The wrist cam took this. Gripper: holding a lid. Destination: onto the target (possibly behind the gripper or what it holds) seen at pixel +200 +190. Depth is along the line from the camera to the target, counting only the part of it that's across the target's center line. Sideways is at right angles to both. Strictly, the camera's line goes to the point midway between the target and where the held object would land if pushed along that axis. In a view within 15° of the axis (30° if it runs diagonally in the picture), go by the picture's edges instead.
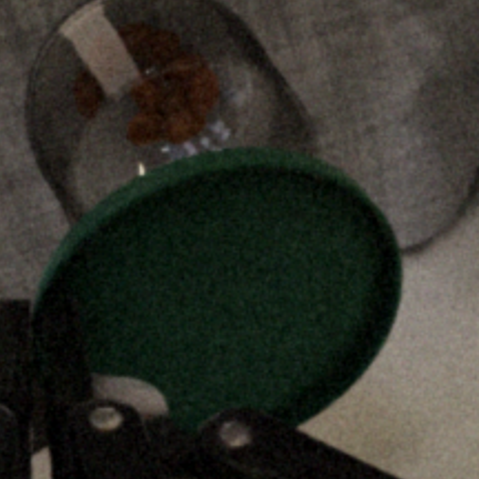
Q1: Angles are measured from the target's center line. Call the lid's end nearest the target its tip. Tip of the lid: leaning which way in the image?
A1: Right
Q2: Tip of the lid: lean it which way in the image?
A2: Left
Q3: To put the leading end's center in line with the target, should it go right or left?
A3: Right
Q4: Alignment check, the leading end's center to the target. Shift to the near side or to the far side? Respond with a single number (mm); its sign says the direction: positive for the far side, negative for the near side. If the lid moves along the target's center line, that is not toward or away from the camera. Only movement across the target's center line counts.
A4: -16.9
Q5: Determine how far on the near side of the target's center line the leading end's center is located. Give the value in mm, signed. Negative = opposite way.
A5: -16.9
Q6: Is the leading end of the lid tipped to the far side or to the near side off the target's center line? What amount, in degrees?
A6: 4.2° to the near side
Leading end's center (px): (221, 315)
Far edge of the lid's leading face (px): (273, 413)
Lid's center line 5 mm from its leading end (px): (226, 329)
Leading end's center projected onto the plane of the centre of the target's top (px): (194, 255)
